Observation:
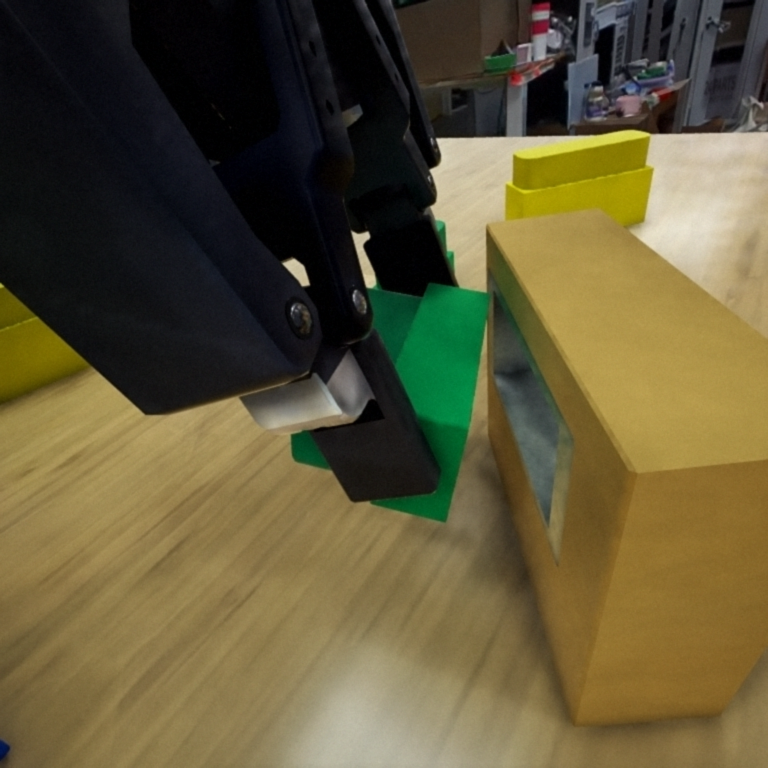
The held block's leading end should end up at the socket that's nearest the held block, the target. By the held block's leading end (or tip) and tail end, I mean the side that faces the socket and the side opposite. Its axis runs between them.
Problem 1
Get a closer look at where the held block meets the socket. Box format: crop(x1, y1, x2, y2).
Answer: crop(280, 280, 670, 670)
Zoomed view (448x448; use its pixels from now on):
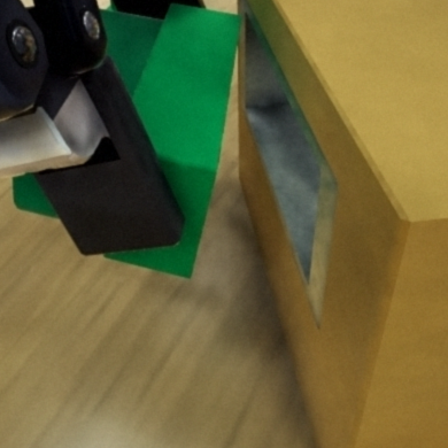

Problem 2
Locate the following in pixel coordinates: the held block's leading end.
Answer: (219, 131)

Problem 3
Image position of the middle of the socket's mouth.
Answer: (272, 130)

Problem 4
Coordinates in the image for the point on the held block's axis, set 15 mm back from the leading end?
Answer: (156, 118)

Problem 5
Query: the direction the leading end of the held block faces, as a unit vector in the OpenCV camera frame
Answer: [0.97, 0.20, -0.15]

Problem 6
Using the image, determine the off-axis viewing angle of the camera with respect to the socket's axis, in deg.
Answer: 78.3°

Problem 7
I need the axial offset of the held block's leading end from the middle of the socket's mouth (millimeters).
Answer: 13 mm

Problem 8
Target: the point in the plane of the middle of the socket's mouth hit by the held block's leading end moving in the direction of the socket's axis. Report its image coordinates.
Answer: (273, 125)

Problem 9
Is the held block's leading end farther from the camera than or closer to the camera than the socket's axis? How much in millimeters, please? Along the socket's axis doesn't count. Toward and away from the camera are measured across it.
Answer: Closer, 1 mm

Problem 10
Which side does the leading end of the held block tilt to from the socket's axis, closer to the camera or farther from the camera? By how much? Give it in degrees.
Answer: Closer, 4.5°

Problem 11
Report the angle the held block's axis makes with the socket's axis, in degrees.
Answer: 19.3°
